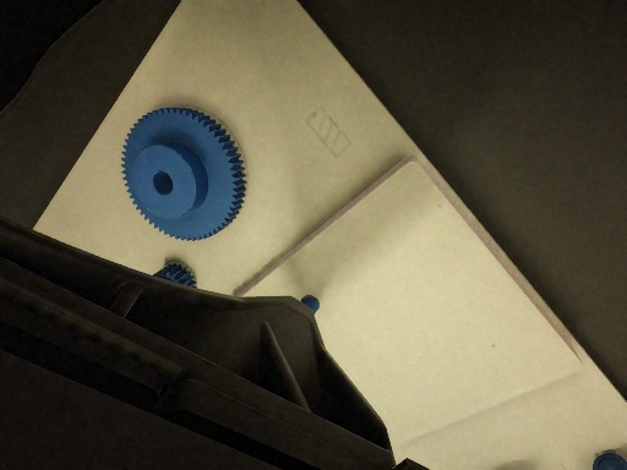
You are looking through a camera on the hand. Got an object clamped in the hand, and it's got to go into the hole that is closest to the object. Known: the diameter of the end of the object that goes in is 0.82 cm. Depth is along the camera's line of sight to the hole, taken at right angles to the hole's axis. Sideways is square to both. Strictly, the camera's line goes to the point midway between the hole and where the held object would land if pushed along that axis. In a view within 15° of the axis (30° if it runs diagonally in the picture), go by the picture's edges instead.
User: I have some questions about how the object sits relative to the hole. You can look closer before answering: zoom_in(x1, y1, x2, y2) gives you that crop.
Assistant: zoom_in(260, 240, 390, 370)
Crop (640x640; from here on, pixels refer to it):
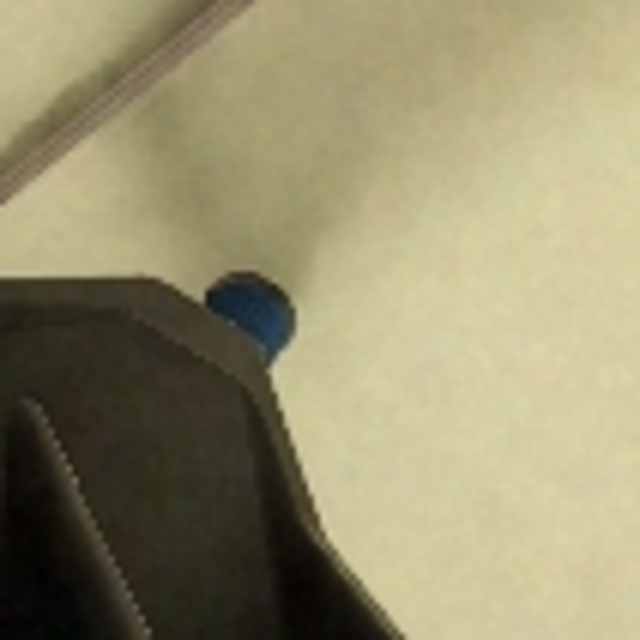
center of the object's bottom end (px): (245, 322)
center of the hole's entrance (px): (248, 316)
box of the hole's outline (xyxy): [202, 273, 295, 359]
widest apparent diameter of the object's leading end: 91 px
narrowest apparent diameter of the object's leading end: 78 px
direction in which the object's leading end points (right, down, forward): [0.25, -0.26, 0.93]
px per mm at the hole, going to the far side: 9.0
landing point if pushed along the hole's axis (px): (250, 313)

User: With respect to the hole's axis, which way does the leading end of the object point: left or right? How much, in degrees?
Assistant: Hard to tell from this view: probably between 13.0° left and 15.0° right. A closer look or another angle would help.

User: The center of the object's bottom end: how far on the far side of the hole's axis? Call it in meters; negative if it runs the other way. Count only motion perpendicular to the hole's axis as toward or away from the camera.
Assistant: 0.000

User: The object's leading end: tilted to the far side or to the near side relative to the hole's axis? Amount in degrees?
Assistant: Hard to tell from this view: probably between 21.0° to the near side and 8.0° to the far side. A closer look or another angle would help.
